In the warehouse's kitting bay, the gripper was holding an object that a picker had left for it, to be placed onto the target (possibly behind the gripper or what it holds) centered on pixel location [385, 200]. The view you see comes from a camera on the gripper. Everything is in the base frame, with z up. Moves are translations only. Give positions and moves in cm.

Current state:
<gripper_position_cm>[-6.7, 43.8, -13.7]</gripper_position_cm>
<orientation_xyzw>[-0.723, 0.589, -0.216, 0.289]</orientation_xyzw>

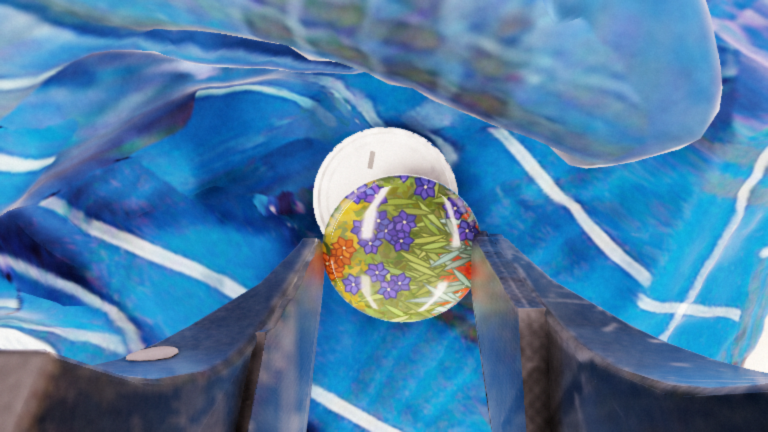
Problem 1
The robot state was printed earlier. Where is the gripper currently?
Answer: [-6.7, 43.8, -13.7]

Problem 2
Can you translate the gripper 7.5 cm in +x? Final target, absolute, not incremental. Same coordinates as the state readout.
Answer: [0.8, 43.8, -13.7]
